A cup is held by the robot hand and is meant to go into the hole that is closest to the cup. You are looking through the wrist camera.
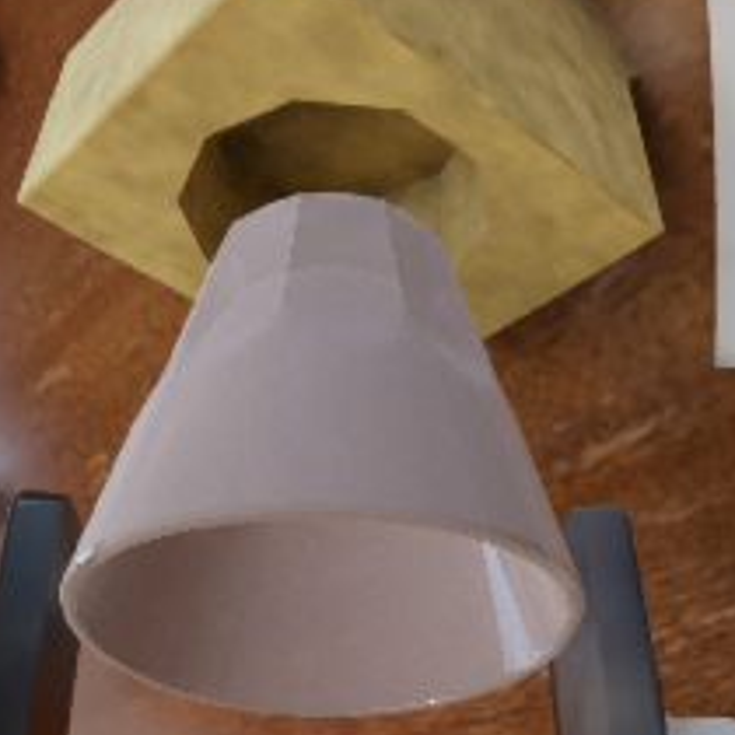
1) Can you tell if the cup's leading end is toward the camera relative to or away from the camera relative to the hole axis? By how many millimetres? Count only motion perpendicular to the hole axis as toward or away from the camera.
Away, 2.0 mm
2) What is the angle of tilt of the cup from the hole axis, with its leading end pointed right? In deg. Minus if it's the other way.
-1
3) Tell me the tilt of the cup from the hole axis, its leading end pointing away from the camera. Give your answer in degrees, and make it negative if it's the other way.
5
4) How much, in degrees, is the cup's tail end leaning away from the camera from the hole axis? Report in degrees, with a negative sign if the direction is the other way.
-5
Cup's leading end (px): (330, 276)
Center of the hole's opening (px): (333, 214)
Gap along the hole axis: 10.4 mm
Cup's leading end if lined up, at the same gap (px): (330, 267)
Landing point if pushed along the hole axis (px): (333, 223)
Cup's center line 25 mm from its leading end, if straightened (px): (322, 422)
